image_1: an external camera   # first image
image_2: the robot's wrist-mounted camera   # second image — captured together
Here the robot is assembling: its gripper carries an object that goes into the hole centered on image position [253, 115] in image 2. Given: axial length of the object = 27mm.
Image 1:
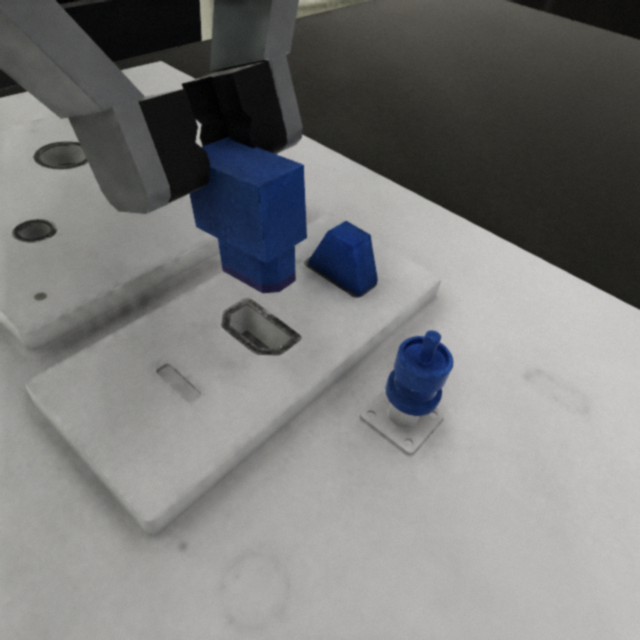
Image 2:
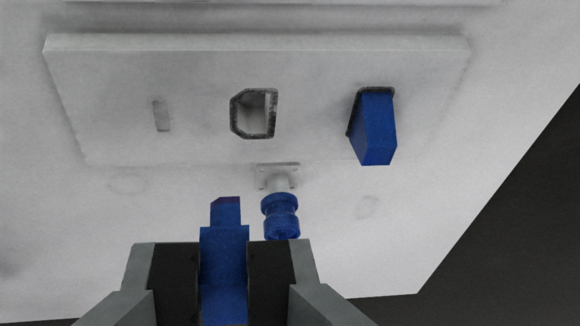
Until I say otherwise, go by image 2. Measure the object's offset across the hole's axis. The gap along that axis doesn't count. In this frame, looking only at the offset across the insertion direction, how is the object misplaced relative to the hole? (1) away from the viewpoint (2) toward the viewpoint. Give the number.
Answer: 1
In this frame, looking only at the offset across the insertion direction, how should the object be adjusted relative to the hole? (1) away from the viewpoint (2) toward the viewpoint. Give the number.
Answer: 2
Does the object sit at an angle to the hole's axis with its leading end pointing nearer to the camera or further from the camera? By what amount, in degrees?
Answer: further, 7°
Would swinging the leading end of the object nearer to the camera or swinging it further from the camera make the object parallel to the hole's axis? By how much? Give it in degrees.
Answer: nearer, 7°
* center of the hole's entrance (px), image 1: (257, 328)
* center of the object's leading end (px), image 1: (254, 274)
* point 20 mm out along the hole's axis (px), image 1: (258, 274)
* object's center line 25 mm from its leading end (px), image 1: (244, 169)
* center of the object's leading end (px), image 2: (226, 216)
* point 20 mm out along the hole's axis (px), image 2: (257, 167)
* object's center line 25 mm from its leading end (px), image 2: (227, 296)
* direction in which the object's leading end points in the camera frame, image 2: [-0.11, -0.72, 0.69]
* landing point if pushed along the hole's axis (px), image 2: (223, 133)
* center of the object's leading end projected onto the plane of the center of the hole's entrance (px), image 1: (252, 361)
